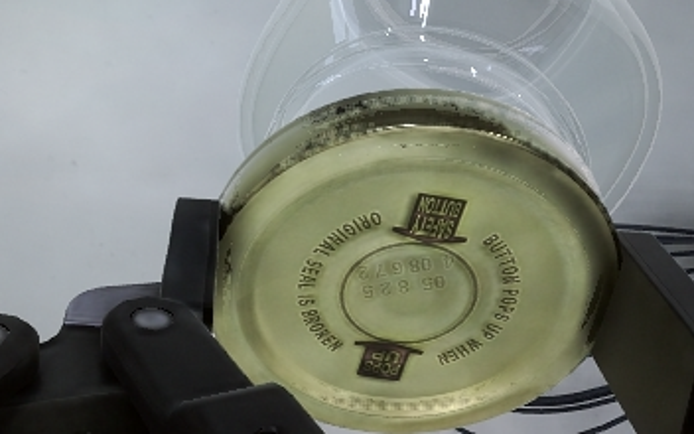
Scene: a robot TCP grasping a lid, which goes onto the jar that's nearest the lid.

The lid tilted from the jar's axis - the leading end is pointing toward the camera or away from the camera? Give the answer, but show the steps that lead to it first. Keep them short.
Leading end at (403, 253)
10 mm back along its center line: (410, 295)
If it were straight, that would be at (395, 287)
The difference has a component of 5.9 px away from the camera
At about 5.24 px/mm, that's 5.9 / 5.24 = 1.1 mm
Its back end leans asin(1.1 / 10) = 6° that way, so its leading end points toward the camera
So: Toward
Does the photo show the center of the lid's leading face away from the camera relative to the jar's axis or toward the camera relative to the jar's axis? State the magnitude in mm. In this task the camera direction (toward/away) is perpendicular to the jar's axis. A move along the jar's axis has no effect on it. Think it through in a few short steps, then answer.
Leading end at (403, 253), jar at (413, 214)
Gap along the axis ≈ 13.3 mm
Pushed straight on, it lands at (412, 214)
Its miss has a component of 0.6 px away from the camera
Scale that way ≈ 4.85 px/mm
Offset = 0.6 / 4.85 = 0.1 mm
So: Away, 0.1 mm
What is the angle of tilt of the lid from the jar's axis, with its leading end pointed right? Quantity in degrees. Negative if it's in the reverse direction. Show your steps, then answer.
Leading end at (403, 253)
10 mm back along its center line: (410, 295)
If it were straight, that would be at (395, 287)
The difference has a component of 15.8 px right
At about 6.44 px/mm, that's 15.8 / 6.44 = 2.5 mm
Its back end leans asin(2.5 / 10) = 14° that way, so its leading end points left
So: -14
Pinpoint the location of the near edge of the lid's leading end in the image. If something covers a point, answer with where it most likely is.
(446, 87)
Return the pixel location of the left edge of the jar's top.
(252, 176)
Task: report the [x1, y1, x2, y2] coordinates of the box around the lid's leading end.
[207, 86, 604, 389]
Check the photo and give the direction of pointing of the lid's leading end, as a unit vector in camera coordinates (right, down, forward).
[0.04, -0.55, 0.84]
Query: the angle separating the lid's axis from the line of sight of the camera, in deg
41°
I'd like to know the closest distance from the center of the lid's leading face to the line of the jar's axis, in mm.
0.3 mm
